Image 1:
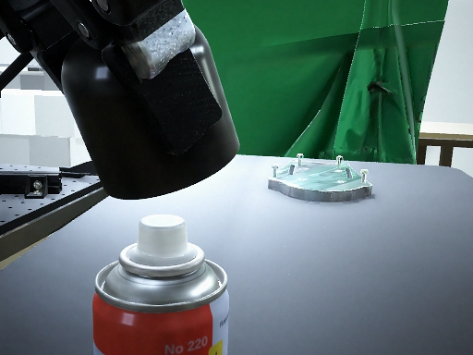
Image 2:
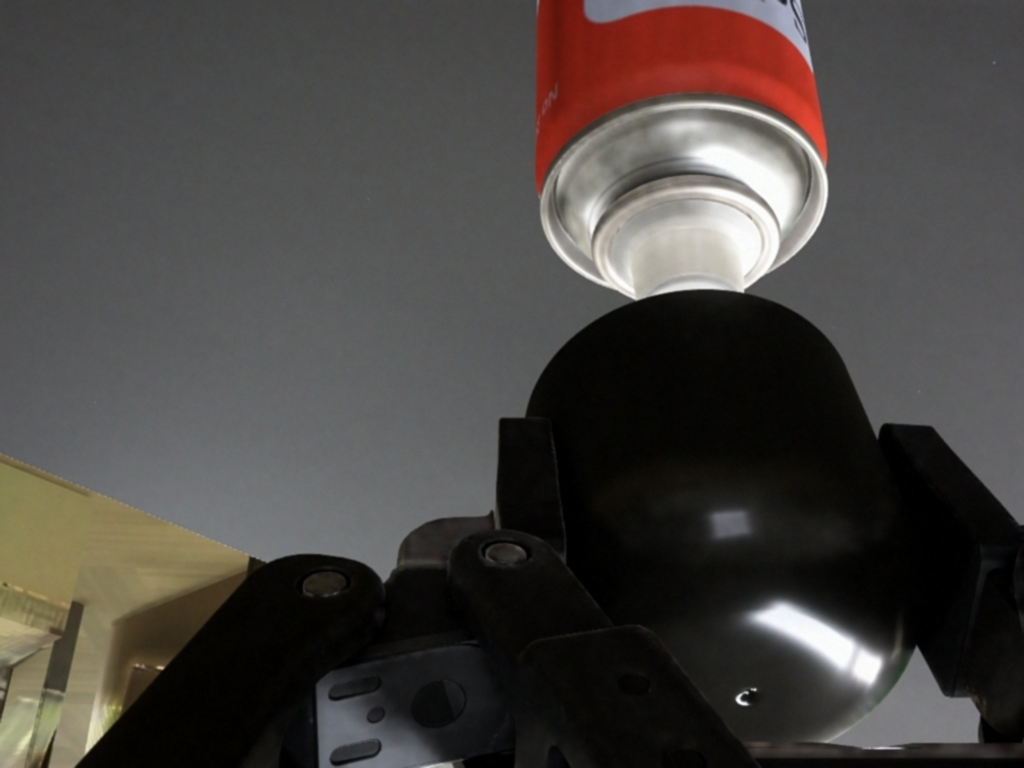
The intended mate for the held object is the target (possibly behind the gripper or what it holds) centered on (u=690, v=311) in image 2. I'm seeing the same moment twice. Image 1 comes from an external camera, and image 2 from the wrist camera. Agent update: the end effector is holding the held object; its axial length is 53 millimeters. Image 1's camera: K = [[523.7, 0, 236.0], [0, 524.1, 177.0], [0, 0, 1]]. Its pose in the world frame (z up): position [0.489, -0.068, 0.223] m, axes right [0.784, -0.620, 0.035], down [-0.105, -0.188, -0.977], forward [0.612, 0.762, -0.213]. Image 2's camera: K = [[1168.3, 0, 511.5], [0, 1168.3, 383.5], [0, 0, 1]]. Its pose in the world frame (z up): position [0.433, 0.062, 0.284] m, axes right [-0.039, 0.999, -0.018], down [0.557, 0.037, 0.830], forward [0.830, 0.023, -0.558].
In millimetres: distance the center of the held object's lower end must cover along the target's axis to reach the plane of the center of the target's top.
21.7 mm
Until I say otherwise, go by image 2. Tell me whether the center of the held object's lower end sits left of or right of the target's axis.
Left
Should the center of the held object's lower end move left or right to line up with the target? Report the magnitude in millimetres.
1.9 mm right
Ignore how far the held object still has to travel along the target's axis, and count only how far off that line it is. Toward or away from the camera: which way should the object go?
Toward the camera
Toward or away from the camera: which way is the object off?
Away from the camera
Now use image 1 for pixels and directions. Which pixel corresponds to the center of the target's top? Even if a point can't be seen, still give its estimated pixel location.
(162, 220)
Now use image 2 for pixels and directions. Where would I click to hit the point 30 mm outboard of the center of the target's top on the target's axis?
(703, 468)
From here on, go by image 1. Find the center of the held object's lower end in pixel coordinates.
(171, 163)
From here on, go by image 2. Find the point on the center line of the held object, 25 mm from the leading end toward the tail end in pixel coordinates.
(713, 538)
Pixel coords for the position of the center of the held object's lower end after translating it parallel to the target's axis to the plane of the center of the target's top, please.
(679, 321)
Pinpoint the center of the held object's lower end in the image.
(688, 431)
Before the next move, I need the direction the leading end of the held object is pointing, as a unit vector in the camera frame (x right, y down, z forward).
[-0.01, -0.57, 0.82]
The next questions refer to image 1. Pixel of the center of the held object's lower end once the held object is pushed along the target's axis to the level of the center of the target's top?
(171, 219)
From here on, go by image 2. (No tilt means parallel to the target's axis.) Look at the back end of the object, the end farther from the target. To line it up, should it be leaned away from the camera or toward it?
Away
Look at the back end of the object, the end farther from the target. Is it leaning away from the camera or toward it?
Toward it
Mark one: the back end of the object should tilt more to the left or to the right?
left
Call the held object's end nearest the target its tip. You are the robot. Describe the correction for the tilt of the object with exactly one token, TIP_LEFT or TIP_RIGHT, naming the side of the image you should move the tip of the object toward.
TIP_RIGHT
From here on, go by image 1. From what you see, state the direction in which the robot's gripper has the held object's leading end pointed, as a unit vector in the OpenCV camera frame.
[0.27, 0.87, 0.41]
